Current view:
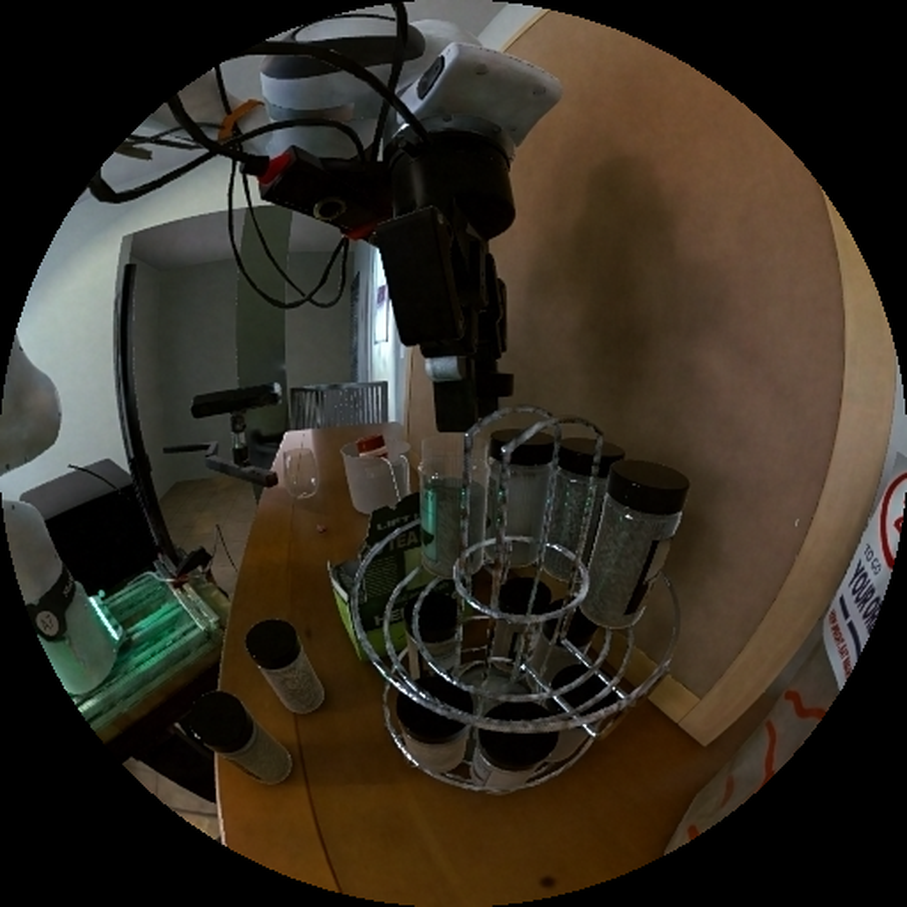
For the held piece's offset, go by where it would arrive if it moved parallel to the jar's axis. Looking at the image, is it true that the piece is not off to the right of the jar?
No

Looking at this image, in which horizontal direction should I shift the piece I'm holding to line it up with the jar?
To the left.

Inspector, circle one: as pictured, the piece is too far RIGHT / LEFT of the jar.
Right
